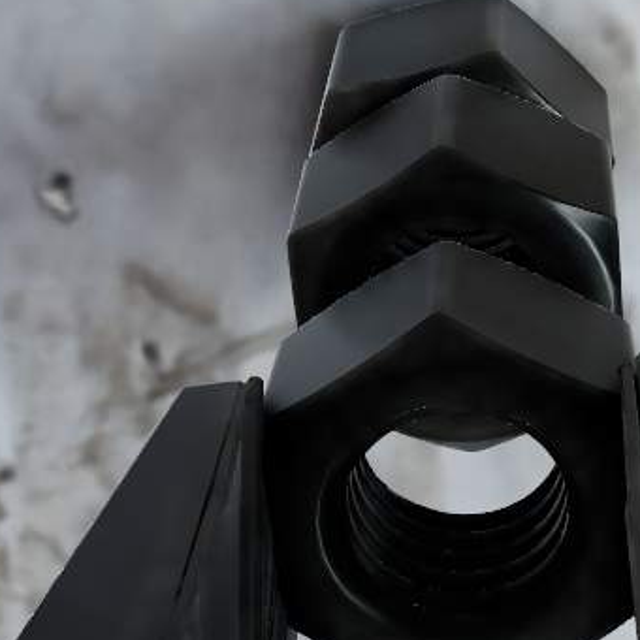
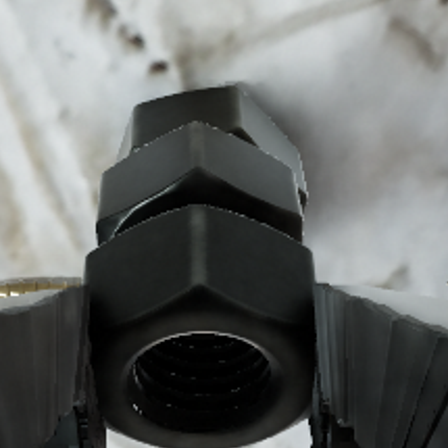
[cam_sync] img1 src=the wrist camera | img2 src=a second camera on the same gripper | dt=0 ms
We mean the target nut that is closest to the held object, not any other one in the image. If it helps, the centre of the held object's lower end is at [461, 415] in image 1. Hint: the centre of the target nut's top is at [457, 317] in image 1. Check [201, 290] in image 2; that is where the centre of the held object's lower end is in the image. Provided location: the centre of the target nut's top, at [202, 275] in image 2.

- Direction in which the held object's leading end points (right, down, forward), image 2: [-0.06, -0.76, 0.64]

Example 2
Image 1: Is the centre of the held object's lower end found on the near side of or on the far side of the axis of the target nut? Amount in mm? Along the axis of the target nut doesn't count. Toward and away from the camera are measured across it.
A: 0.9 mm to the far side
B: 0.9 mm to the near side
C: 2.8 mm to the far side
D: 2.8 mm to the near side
C

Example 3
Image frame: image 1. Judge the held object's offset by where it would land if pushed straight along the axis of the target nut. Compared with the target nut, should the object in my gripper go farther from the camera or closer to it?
It should go closer to the camera.
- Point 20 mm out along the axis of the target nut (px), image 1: [446, 541]
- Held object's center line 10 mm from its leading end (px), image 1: [456, 505]

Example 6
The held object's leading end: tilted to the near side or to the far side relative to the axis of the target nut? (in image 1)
Far side

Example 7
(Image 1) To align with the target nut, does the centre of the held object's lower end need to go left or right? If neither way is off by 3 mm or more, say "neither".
neither
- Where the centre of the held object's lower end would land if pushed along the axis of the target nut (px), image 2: [199, 253]
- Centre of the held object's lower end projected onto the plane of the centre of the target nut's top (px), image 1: [464, 352]
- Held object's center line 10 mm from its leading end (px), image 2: [202, 369]
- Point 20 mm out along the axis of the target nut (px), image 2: [207, 407]
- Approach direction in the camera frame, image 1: [0.03, -0.45, 0.89]
